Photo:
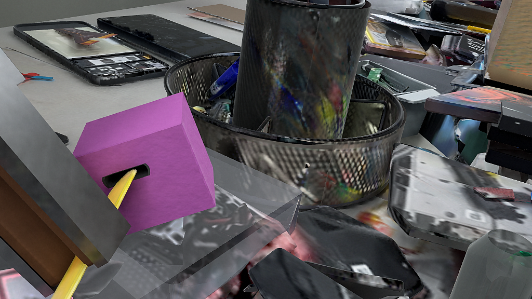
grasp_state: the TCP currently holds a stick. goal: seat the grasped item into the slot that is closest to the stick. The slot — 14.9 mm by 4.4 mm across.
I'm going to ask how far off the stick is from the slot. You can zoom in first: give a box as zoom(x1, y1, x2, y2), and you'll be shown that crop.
zoom(80, 140, 180, 240)
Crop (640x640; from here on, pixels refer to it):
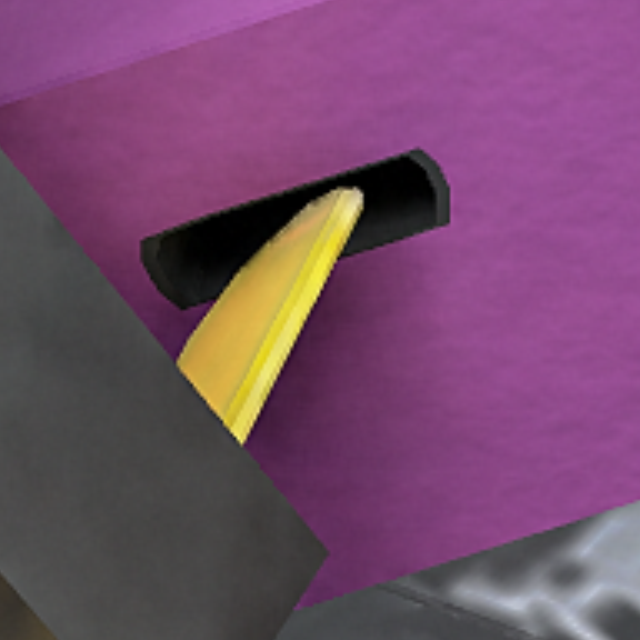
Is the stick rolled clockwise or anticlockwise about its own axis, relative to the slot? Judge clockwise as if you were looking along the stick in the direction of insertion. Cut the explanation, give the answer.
anticlockwise
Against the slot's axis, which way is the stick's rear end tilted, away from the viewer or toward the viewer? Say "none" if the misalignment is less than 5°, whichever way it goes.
away
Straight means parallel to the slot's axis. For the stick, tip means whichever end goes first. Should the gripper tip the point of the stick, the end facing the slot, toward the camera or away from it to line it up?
Away from it
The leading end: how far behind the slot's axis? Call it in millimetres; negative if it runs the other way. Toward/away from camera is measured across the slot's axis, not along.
-1
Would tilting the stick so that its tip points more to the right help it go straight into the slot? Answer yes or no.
no
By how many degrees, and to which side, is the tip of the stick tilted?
10° to the right
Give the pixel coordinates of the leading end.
(305,220)
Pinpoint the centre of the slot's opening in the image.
(298,229)
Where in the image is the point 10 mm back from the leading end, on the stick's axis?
(245,328)
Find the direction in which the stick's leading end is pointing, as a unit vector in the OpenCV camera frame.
[0.07, -0.50, 0.86]
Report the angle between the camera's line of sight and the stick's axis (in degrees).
37
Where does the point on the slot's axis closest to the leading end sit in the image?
(298,227)
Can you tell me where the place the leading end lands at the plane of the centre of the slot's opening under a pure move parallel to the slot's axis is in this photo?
(305,221)
